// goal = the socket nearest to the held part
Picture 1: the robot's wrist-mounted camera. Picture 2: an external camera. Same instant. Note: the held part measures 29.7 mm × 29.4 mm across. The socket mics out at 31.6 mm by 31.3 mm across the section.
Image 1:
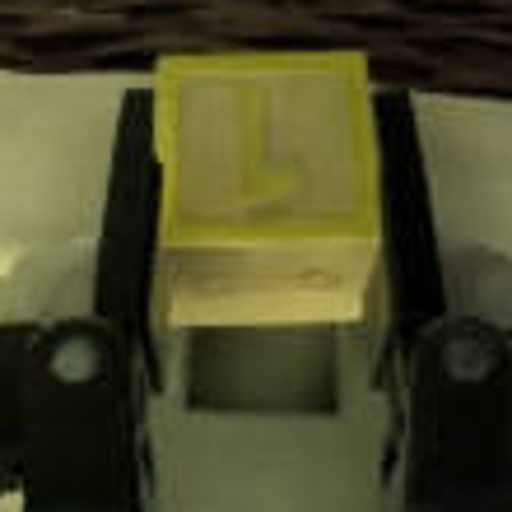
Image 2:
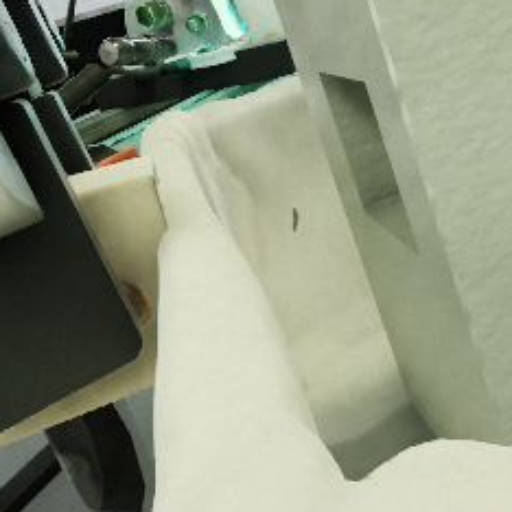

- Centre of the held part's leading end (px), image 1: [261, 238]
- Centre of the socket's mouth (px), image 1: [265, 337]
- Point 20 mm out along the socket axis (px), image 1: [269, 291]
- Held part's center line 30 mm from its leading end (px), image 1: [266, 141]
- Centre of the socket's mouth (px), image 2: [365, 156]
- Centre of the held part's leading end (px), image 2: [176, 248]
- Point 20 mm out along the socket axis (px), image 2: [260, 199]
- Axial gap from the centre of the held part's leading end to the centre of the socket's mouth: 35.1 mm
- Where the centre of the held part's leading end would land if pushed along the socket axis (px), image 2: [371, 167]
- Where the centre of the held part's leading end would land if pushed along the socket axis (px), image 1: [256, 329]
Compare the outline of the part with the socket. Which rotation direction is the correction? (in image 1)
Clockwise
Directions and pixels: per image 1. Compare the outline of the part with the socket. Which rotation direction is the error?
Counterclockwise
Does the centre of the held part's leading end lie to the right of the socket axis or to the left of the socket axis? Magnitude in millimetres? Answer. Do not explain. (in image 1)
Left, 1.9 mm
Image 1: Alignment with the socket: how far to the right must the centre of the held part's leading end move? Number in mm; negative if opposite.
1.9
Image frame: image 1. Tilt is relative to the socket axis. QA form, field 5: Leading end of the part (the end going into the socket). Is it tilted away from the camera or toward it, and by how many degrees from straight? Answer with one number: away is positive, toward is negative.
5°
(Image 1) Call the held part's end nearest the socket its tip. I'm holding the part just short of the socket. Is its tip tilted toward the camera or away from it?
Away from the camera.
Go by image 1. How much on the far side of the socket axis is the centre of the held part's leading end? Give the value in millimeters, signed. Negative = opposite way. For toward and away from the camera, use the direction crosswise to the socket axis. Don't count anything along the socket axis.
1.8
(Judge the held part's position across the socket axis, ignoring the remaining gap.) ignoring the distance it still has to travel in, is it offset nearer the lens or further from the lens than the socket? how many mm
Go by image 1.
further from the lens, 1.8 mm
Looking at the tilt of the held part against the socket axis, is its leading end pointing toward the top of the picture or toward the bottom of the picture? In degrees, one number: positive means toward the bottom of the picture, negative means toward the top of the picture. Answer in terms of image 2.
5
